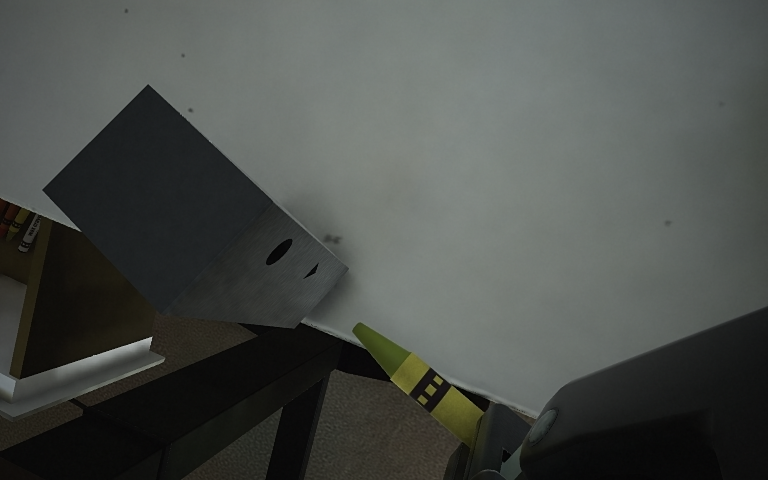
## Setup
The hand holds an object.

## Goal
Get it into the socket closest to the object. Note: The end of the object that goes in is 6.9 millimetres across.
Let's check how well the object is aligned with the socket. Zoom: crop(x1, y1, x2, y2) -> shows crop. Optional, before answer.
crop(240, 160, 510, 430)
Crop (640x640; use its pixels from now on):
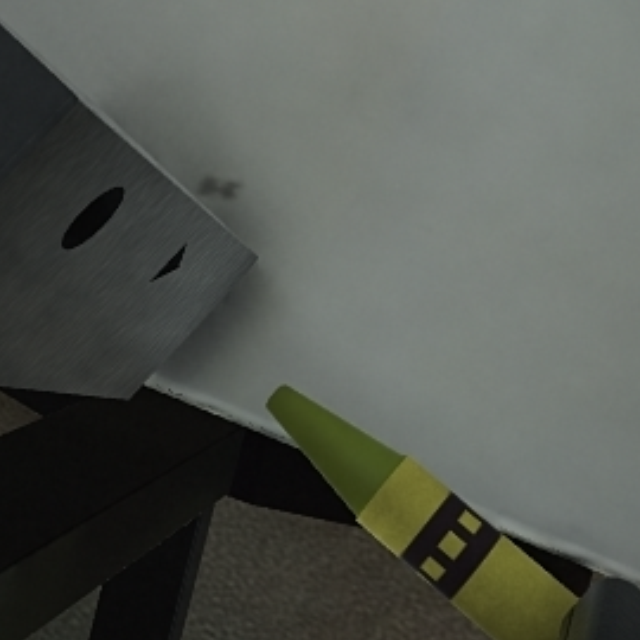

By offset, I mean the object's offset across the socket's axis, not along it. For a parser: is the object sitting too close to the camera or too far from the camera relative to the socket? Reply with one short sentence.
It is too far from the camera.

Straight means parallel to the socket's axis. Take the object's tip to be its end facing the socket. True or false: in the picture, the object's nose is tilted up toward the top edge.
False

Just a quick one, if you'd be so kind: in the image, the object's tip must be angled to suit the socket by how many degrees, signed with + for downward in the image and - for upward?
-3°
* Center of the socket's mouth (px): x=93, y=218
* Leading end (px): x=274, y=394
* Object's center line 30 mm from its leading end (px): x=520, y=605
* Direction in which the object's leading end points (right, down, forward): [-0.76, -0.61, 0.20]
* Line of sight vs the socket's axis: 72°
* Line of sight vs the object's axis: 82°
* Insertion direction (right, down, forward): [-0.73, -0.66, 0.19]
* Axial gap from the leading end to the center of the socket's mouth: 22 mm
